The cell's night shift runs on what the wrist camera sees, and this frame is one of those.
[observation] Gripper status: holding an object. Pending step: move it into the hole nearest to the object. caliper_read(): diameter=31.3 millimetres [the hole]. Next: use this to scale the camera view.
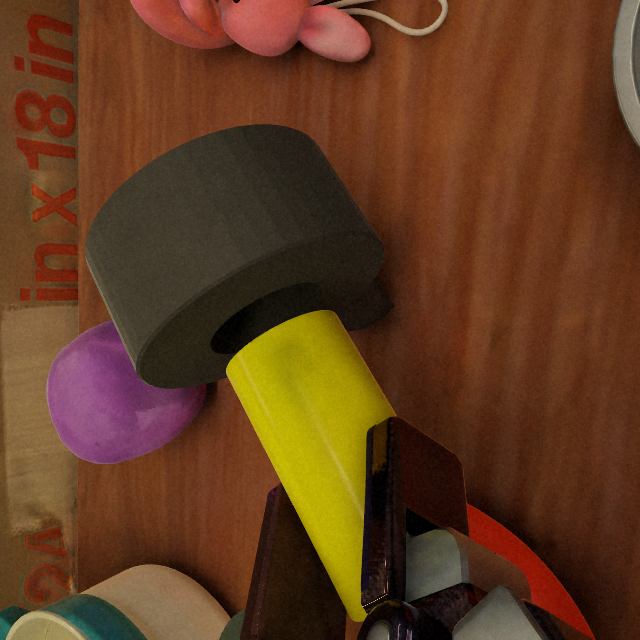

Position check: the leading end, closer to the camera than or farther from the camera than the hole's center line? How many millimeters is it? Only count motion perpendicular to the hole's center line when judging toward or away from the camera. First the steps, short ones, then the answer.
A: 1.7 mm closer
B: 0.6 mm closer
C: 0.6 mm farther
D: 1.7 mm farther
Leading end at (282, 343), hole at (268, 319)
Gap along the axis ≈ 7.5 mm
Pushed straight in, it lands at (267, 317)
Its miss has a component of 2.3 px closer to the camera
Scale that way ≈ 1.35 px/mm
Offset = 2.3 / 1.35 = 1.7 mm
=> A
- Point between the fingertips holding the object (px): (361, 472)
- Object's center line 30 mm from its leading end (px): (343, 456)
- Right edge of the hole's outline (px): (324, 289)
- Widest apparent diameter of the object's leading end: 125 px
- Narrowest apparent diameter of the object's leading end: 35 px
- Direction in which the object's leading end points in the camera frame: [-0.48, -0.83, 0.28]
